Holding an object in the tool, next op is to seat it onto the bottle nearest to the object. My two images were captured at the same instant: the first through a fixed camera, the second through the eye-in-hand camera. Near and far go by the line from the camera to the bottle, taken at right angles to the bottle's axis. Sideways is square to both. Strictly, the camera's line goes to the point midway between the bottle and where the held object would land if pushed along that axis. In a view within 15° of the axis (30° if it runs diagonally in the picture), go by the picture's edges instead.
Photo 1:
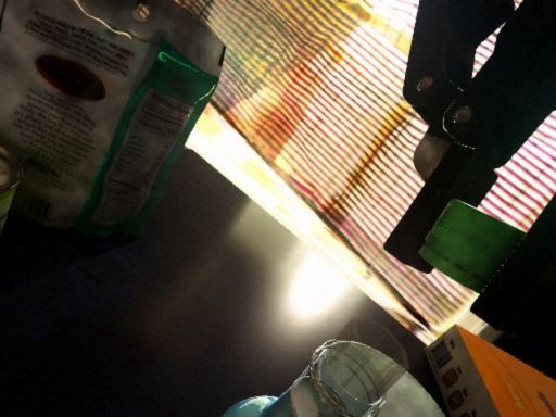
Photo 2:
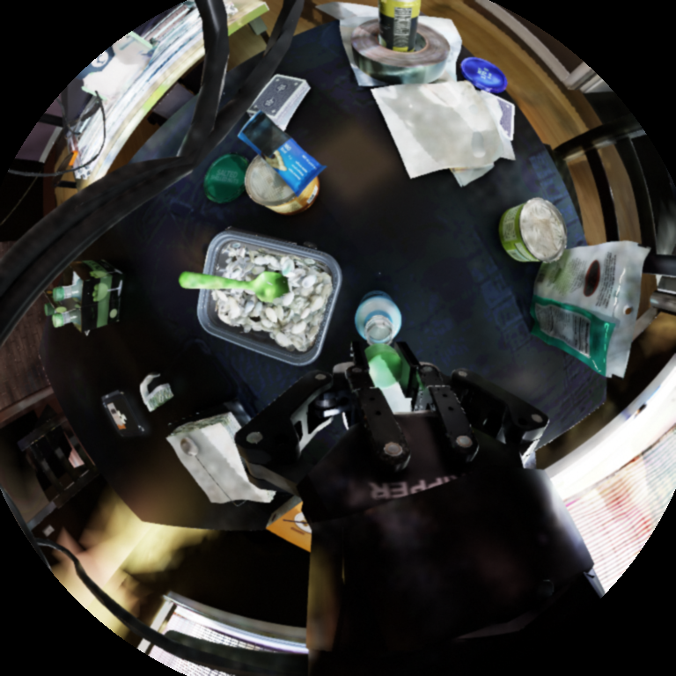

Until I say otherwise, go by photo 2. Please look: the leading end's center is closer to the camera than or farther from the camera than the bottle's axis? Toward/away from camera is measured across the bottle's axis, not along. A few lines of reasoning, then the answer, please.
Photo 2: leading end at [378, 360], bottle at [379, 337]
Photo 1: leading end at [459, 275], bottle at [380, 341]
Let g be the gap along the axis, d the offset away from photo 2's camera, and s the offset to the right in photo 2
s ≈ -1.6 mm
In photo 2 it looks 15.5 mm out along the axis: 0.26 g + 0.97 d + 0.02 s = 15.5
In photo 1 it looks 29.3 mm out along the axis: 0.89 g + 0.43 d + 0.13 s = 29.3
Solving: g = 29.2 mm, d = 8.2 mm
Answer: farther
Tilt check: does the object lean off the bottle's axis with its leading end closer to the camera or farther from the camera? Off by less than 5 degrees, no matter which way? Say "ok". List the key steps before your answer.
Leading end at [378, 360]
10 mm back along its center line: [381, 366]
If it were straight, that would be at [379, 366]
The difference has a component of 0.4 px farther from the camera
At about 1.46 px/mm, that's 0.4 / 1.46 = 0.3 mm
Its back end leans asin(0.3 / 10) = 2° that way, so its leading end points closer to the camera
Answer: ok
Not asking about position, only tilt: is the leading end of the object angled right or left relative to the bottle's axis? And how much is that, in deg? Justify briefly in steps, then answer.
Leading end at [378, 360]
10 mm back along its center line: [381, 366]
If it were straight, that would be at [379, 366]
The difference has a component of 2.5 px right
At about 1.57 px/mm, that's 2.5 / 1.57 = 1.6 mm
Its back end leans asin(1.6 / 10) = 9° that way, so its leading end points left
Answer: left, 9 degrees
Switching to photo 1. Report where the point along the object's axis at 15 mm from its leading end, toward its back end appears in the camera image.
[489, 230]
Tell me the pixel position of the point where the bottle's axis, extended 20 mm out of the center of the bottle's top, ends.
[422, 294]
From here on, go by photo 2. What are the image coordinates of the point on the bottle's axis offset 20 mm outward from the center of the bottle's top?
[380, 344]
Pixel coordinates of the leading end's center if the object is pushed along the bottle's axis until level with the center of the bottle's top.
[378, 347]
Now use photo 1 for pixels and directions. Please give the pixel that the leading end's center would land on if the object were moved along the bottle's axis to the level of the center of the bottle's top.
[397, 343]
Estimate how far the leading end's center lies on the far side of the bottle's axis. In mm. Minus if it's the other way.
7.6
